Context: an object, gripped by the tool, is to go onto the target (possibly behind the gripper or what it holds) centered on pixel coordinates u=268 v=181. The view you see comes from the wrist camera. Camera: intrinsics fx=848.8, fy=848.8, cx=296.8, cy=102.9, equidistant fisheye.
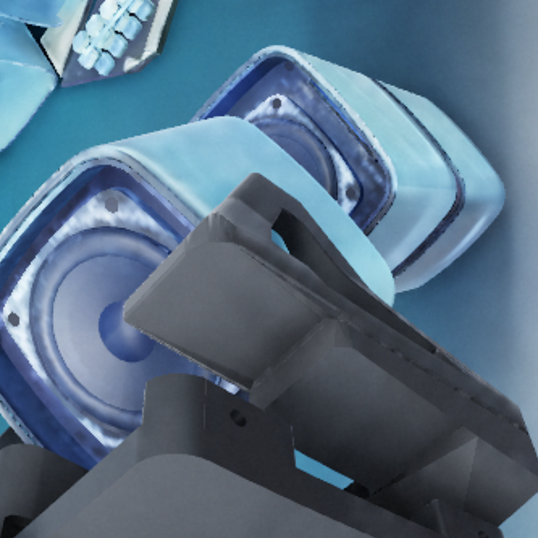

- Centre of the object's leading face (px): (234, 279)
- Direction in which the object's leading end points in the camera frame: [0.31, -0.08, 0.95]
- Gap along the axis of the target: 44.2 mm
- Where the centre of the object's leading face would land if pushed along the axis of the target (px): (307, 269)
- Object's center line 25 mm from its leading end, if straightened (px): (181, 285)
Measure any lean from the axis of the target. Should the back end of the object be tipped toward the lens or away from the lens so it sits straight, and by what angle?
Away from the lens, 8.6°
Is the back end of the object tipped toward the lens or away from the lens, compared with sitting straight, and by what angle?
Toward the lens, 8.6°
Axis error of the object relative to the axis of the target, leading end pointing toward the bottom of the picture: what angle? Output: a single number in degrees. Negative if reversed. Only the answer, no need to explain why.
-12.1
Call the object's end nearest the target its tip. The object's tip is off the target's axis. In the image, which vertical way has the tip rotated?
Up
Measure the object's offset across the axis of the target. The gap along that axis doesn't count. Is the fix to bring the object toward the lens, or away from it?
Away from the lens, 13.4 mm.
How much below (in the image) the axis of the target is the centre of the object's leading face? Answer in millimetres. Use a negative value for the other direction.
28.9
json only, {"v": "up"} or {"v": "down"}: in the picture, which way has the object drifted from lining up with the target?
{"v": "down"}
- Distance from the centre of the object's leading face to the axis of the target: 31.8 mm
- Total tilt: 14.8°
